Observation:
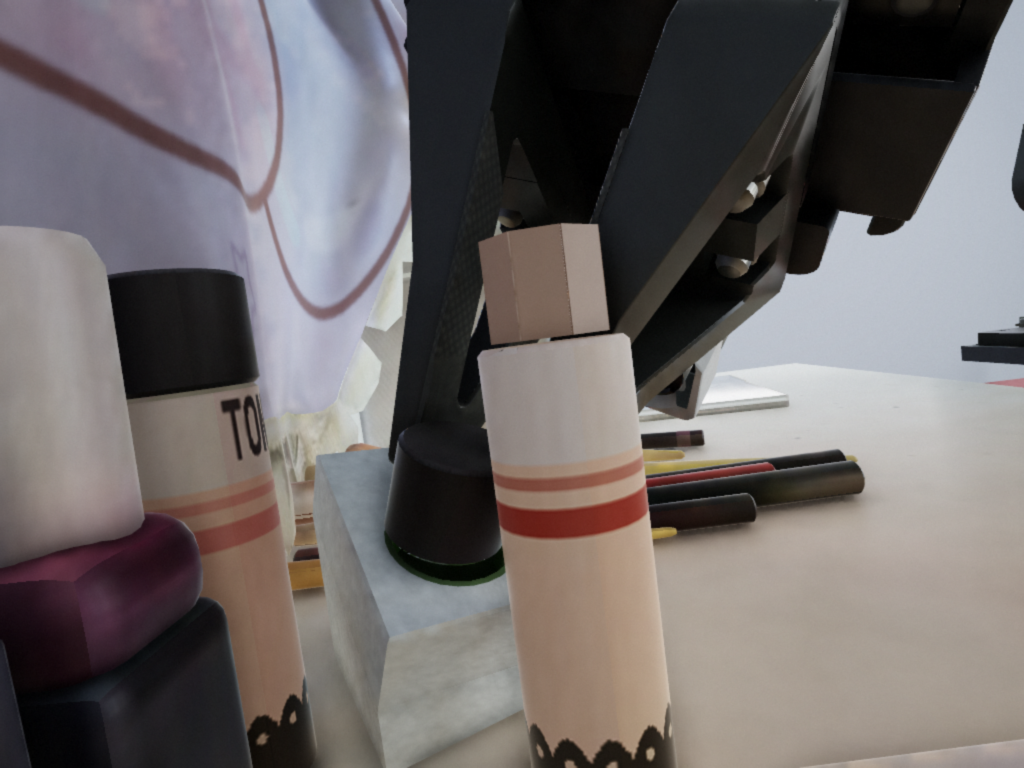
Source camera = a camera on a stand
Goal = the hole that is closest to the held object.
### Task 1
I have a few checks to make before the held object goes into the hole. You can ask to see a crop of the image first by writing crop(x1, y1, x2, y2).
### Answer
crop(380, 420, 610, 650)
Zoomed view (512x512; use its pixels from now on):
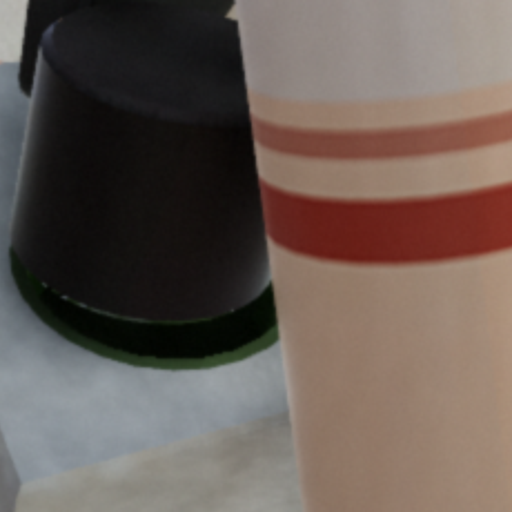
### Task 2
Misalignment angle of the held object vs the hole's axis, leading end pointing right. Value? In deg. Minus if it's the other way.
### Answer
-1
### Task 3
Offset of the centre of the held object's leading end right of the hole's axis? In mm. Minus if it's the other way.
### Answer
-1.6
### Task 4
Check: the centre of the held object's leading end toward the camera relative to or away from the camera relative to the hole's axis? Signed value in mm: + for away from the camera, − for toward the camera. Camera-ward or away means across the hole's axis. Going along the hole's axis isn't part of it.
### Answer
-1.6
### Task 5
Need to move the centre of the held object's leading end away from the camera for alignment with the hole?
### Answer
yes
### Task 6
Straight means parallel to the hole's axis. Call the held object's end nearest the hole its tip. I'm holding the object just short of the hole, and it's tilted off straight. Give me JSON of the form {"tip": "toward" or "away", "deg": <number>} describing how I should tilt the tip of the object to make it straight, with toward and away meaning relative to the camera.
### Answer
{"tip": "away", "deg": 8}
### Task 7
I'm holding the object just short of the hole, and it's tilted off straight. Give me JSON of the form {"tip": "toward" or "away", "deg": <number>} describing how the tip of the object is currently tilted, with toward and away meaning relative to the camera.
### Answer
{"tip": "toward", "deg": 8}
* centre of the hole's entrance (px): (162, 258)
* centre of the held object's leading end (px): (142, 248)
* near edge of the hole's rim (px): (145, 356)
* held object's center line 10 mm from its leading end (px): (166, 128)
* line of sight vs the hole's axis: 50 degrees
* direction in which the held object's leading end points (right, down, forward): [-0.21, 0.94, 0.27]
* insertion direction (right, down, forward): [-0.19, 0.89, 0.41]
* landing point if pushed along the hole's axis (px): (138, 268)
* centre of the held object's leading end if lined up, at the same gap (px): (165, 239)
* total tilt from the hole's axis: 8 degrees
